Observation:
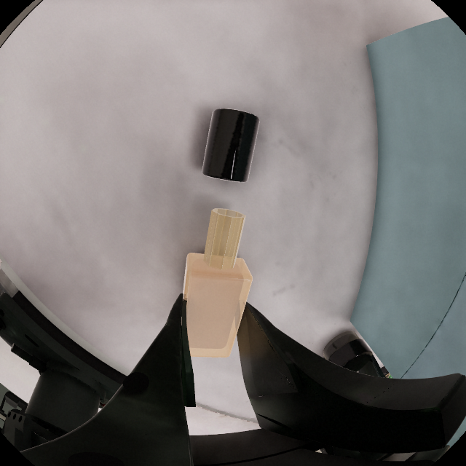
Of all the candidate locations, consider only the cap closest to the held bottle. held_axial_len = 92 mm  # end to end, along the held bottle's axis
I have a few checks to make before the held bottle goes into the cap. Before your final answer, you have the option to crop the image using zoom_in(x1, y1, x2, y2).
zoom_in(150, 130, 360, 340)
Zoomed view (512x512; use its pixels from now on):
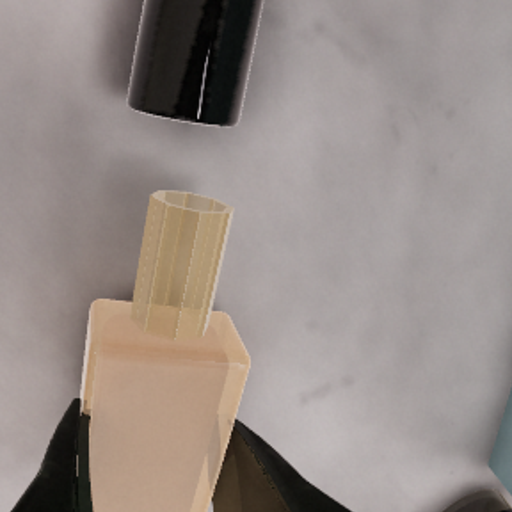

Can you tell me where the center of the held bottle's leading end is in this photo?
(193,201)

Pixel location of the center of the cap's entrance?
(182,116)

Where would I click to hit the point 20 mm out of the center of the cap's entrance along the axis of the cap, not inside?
(164,216)

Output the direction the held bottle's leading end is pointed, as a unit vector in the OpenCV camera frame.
[0.19, -0.93, -0.30]

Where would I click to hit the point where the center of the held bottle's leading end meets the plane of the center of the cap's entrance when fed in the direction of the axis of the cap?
(208,121)
